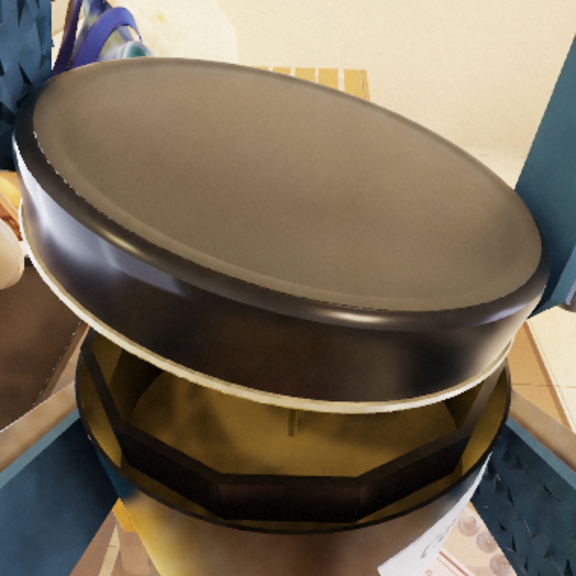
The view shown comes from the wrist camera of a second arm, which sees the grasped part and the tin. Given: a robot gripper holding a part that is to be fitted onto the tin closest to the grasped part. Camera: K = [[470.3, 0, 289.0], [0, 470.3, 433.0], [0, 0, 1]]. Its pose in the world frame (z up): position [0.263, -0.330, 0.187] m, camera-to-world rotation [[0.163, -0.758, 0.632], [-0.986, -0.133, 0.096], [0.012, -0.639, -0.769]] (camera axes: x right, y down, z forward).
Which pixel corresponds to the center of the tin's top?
(293, 318)
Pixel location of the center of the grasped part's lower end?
(290, 232)
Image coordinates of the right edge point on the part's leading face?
(504, 281)
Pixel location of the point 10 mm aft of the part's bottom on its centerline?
(308, 157)
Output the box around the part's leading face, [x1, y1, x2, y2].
[20, 126, 512, 413]
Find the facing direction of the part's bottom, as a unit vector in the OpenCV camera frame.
[-0.22, 0.61, 0.76]
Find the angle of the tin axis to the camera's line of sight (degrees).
53°
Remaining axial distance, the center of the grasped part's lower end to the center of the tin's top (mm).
8.6 mm
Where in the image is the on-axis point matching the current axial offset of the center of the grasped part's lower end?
(294, 264)
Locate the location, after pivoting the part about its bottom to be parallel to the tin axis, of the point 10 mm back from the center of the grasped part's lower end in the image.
(291, 155)
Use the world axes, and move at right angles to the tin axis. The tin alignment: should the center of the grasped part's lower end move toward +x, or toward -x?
-x
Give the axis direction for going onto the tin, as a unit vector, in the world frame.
[0.00, 0.00, -1.00]
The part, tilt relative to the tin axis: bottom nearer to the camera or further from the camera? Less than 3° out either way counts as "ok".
ok
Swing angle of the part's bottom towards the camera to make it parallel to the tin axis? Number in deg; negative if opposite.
0
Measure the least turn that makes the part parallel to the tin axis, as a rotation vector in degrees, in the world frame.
[-12, -1, 0]
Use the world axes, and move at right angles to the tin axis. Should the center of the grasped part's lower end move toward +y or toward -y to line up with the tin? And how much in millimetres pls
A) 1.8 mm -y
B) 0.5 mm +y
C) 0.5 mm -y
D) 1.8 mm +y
A
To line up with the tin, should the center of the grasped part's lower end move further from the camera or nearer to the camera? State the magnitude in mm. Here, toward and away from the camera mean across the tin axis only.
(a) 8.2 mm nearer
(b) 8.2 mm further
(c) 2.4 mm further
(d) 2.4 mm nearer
a
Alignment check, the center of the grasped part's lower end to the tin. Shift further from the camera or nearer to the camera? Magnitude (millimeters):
Nearer, 8.2 mm
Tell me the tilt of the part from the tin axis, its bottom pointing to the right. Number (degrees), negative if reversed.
-12
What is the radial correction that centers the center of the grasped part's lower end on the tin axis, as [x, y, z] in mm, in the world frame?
[-8.0, -1.8, 0.0]
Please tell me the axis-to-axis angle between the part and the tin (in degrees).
12°
